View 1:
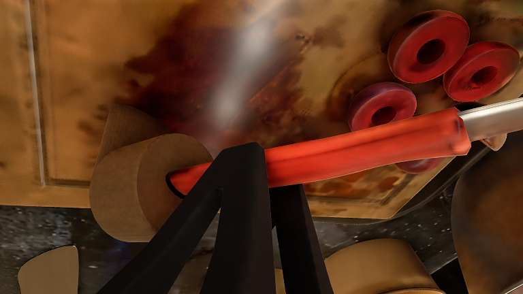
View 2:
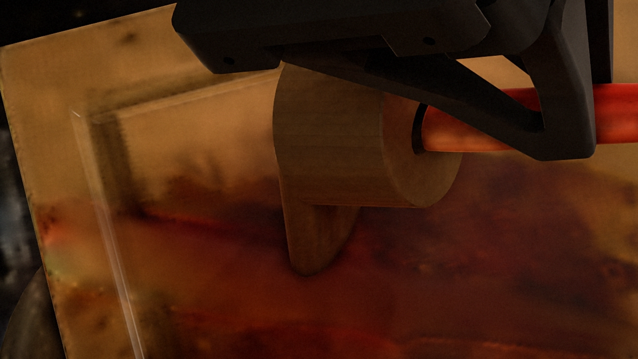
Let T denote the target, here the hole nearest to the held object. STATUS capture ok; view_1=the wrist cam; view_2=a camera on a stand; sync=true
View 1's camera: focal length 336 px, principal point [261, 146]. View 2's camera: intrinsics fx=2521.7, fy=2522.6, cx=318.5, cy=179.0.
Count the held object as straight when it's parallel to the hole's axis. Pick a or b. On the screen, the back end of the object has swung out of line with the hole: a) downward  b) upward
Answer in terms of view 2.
b
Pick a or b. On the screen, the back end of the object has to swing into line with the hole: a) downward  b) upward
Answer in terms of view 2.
a
